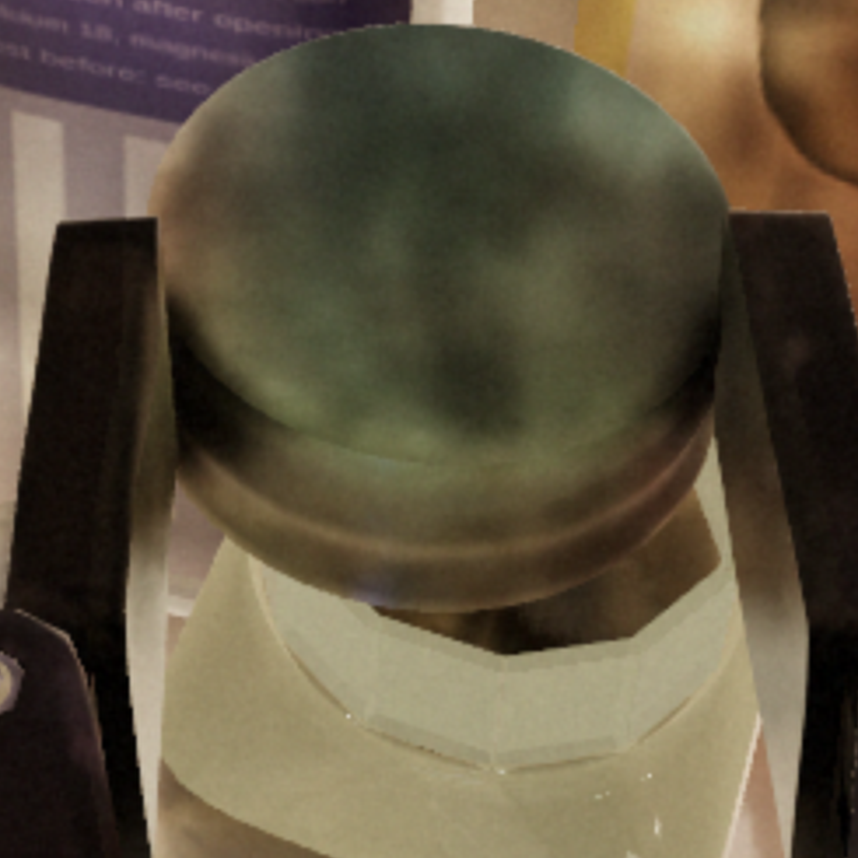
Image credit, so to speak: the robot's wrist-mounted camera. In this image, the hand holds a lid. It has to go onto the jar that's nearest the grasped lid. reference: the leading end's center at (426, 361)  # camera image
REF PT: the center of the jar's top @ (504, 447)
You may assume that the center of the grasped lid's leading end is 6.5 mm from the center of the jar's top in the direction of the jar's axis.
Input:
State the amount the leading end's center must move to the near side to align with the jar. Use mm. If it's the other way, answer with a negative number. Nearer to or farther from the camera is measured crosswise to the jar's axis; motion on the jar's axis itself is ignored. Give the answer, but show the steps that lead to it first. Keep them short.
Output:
Leading end at (426, 361), jar at (504, 447)
Gap along the axis ≈ 6.5 mm
Pushed straight on, it lands at (422, 415)
Its miss has a component of 20.8 px to the far side
Scale that way ≈ 10.4 px/mm
Offset = 20.8 / 10.4 = 2.0 mm
Final answer: 2.0
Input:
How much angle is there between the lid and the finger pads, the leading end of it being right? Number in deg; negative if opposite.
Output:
-3
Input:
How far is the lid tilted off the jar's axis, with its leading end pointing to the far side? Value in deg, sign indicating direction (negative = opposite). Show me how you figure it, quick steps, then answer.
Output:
Leading end at (426, 361)
10 mm back along its center line: (432, 271)
If it were straight, that would be at (433, 274)
The difference has a component of 2.4 px to the far side
At about 10.21 px/mm, that's 2.4 / 10.21 = 0.2 mm
Its back end leans asin(0.2 / 10) = 1° that way, so its leading end points to the near side
Final answer: -1
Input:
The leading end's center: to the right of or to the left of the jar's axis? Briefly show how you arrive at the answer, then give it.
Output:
Leading end at (426, 361), jar at (504, 447)
Gap along the axis ≈ 6.5 mm
Pushed straight on, it lands at (422, 415)
Its miss has a component of 84.8 px left
Scale that way ≈ 12.91 px/mm
Offset = 84.8 / 12.91 = 6.6 mm
Final answer: Left
